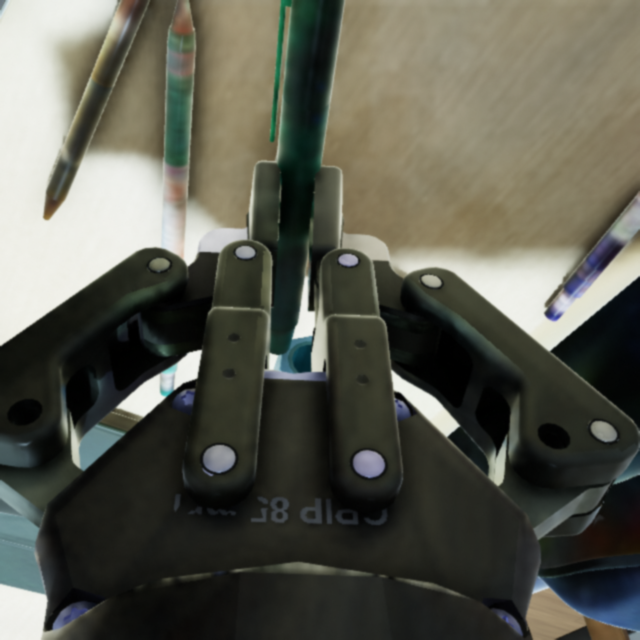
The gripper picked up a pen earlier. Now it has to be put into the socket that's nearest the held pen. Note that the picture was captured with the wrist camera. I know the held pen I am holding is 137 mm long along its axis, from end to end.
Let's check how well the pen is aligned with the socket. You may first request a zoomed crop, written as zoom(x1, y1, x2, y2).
zoom(150, 230, 360, 440)
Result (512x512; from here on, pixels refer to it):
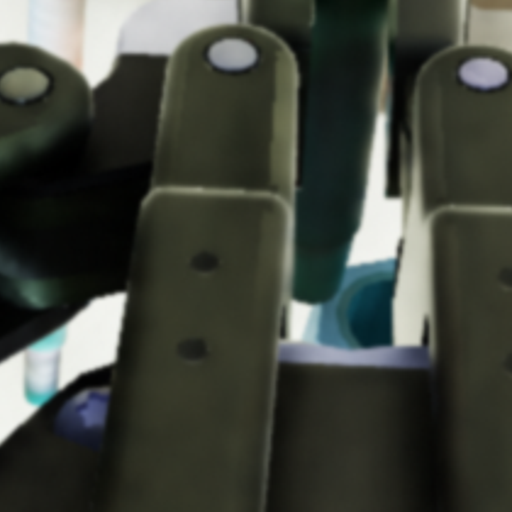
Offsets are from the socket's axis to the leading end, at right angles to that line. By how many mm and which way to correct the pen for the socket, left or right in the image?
15 mm right
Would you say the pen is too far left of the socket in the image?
Yes
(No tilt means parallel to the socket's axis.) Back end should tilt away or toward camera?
away
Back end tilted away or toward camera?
toward
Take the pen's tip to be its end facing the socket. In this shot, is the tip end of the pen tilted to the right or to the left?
It's tilted to the right.
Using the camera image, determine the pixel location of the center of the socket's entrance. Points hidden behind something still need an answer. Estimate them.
[404, 323]
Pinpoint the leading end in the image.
[311, 281]
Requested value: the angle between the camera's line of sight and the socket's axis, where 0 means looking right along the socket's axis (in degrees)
44.4°
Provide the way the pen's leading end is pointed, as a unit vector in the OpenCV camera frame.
[-0.12, 0.66, 0.74]
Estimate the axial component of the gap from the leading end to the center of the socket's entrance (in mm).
5 mm
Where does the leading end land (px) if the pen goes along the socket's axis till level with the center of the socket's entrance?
[303, 304]
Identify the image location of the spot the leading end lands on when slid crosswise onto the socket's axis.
[413, 300]
